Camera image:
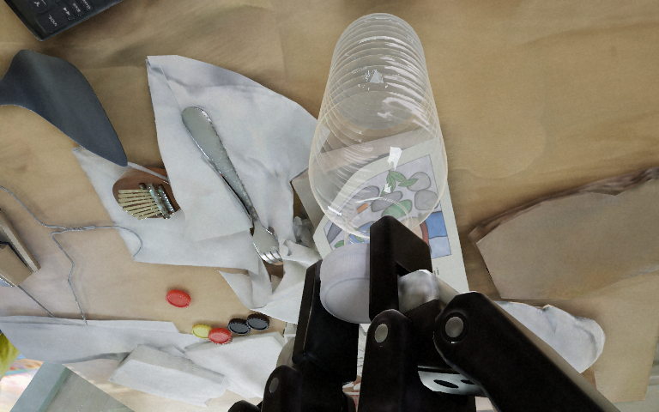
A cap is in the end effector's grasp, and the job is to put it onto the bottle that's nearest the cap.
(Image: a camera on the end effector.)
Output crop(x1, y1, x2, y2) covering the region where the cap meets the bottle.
crop(300, 140, 480, 320)
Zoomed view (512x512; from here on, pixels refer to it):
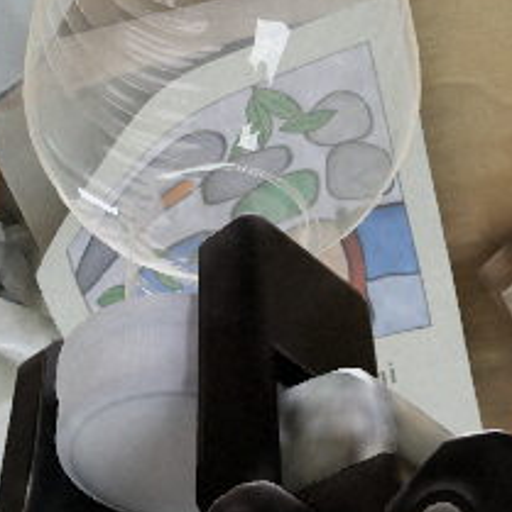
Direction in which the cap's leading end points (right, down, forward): [0.08, -0.66, 0.75]
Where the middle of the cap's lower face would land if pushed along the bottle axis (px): (184, 232)

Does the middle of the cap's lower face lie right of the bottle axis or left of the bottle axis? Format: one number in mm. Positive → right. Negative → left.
-4.4
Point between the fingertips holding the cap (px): (181, 325)
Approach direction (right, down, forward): [0.10, -0.65, 0.75]
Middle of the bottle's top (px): (217, 249)

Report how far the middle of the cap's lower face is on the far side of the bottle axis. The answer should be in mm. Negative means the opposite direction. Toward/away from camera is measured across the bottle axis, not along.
-2.8

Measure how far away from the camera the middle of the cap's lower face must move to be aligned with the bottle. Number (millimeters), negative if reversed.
2.8
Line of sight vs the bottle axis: 44°
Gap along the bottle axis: 24.4 mm
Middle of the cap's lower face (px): (178, 374)
